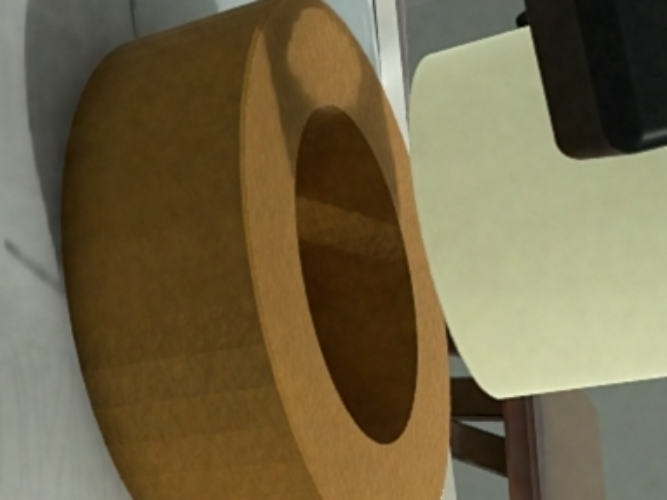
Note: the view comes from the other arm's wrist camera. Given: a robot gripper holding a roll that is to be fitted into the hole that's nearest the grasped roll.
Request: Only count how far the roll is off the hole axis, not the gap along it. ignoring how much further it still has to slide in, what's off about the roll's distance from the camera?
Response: it's too far
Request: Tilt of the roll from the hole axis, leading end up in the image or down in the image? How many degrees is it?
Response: 1° down
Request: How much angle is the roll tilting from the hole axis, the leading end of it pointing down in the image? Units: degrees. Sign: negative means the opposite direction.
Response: 1
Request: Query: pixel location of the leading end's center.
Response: (467, 225)
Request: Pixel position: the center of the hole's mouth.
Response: (361, 273)
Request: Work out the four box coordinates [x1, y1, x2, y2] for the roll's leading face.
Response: [407, 55, 519, 397]
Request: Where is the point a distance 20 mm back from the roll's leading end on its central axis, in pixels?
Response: (559, 206)
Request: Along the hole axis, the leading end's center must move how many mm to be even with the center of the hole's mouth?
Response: 25 mm
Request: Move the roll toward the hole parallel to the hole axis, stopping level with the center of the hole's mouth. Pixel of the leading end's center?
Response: (363, 246)
